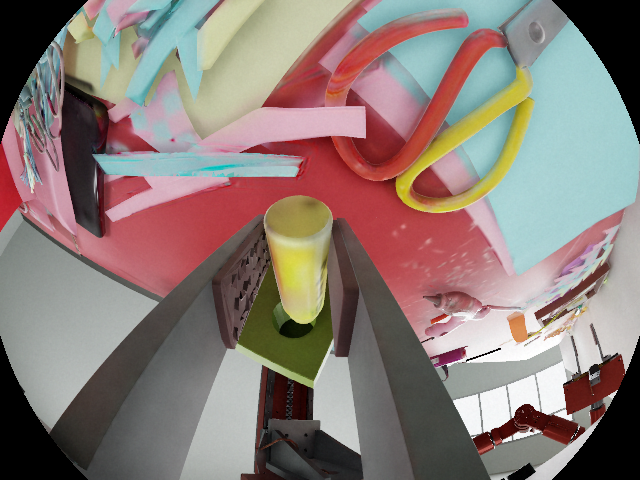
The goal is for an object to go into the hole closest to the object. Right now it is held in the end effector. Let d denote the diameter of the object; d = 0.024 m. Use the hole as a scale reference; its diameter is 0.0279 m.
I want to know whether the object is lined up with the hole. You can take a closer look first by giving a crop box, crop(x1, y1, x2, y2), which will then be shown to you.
crop(230, 190, 390, 350)
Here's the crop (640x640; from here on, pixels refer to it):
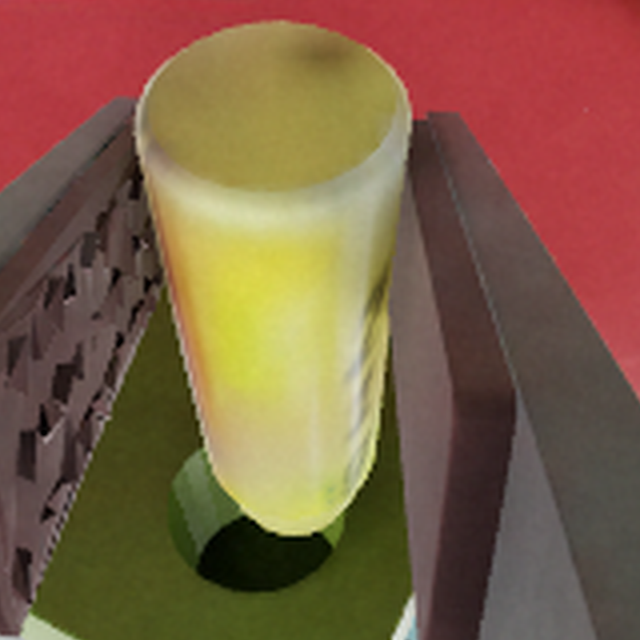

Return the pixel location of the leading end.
(294, 485)

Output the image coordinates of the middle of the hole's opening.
(255, 508)

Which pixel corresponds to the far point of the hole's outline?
(245, 430)

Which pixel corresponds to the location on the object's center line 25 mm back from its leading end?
(289, 413)

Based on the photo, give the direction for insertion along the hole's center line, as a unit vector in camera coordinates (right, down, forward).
[-0.03, 0.66, 0.75]

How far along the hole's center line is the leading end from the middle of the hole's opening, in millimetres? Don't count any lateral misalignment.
0.4 mm

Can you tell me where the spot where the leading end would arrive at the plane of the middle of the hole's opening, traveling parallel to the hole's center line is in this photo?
(294, 486)

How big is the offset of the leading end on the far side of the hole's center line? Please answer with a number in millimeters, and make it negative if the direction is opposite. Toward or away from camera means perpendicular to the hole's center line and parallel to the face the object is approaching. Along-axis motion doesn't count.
+3.0

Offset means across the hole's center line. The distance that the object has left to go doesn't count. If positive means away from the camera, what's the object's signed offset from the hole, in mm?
+3.0 mm

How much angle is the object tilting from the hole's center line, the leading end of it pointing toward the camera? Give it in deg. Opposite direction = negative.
0
